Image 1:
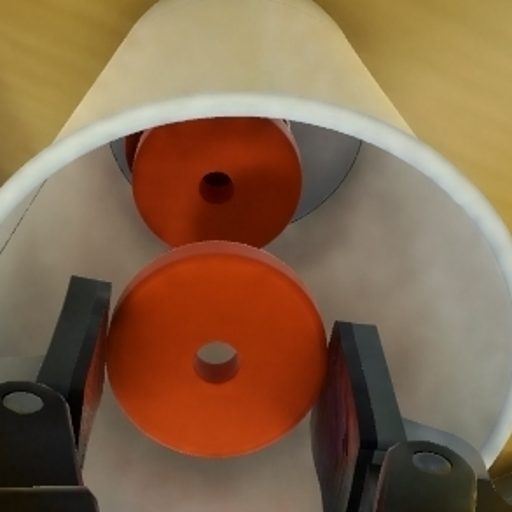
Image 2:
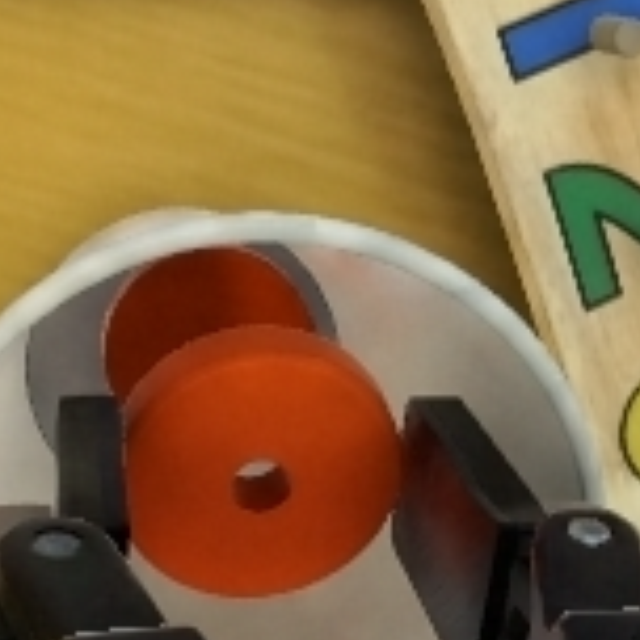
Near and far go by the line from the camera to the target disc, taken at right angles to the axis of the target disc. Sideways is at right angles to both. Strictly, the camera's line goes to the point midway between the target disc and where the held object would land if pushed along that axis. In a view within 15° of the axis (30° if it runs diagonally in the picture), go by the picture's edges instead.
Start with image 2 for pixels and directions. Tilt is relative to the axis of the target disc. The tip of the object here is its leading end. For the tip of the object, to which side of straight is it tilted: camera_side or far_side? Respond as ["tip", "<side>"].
["tip", "camera_side"]

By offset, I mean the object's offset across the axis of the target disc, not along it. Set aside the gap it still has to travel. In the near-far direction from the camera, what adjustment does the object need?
Move it farther from the camera.

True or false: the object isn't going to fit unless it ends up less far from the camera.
False
